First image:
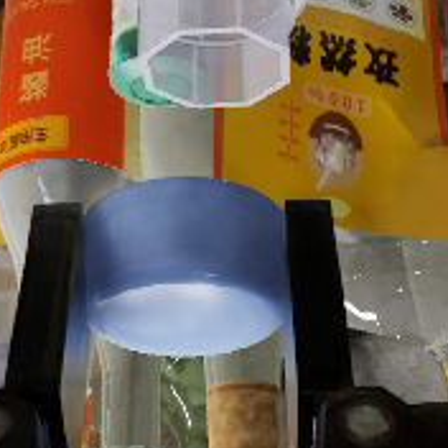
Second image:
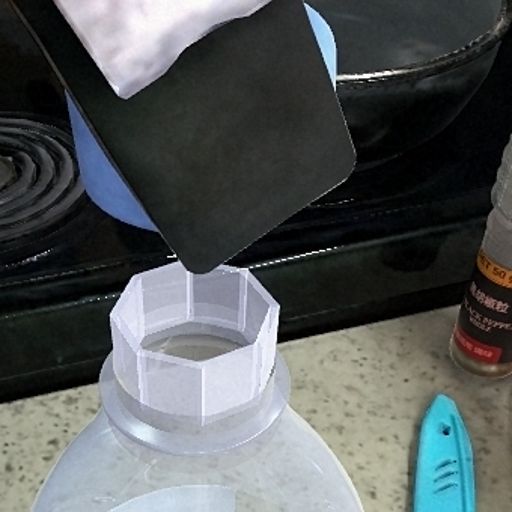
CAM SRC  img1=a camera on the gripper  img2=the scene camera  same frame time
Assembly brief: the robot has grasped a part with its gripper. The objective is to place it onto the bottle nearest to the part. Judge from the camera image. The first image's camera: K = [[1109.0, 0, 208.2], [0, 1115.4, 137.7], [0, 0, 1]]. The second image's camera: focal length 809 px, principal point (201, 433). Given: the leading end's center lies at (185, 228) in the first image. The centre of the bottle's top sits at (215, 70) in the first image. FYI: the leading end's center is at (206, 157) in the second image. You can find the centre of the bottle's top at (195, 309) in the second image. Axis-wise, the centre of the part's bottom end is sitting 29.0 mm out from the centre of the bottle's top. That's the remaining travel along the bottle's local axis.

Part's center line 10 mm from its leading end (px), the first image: (185, 287)
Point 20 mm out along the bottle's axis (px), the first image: (217, 177)
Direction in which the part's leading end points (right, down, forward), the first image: [-0.01, -0.84, 0.55]
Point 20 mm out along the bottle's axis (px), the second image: (193, 198)
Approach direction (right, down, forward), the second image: [0.00, 0.66, 0.75]
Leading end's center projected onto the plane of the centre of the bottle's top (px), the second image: (206, 330)
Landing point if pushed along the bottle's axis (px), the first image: (185, 69)
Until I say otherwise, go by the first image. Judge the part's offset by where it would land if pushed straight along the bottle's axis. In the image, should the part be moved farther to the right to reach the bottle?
Yes
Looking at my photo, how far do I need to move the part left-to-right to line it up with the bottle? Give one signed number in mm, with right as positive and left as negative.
+5.1 mm
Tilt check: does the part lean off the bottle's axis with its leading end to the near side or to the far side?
Far side
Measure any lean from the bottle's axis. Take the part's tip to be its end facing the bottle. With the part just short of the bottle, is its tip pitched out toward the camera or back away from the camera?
Back away from the camera
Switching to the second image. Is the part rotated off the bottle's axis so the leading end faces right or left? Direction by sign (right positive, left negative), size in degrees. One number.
4.5
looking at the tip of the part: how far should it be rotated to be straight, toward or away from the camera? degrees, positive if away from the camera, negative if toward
-1.5°
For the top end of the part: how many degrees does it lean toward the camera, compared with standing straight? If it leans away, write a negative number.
+1.5°
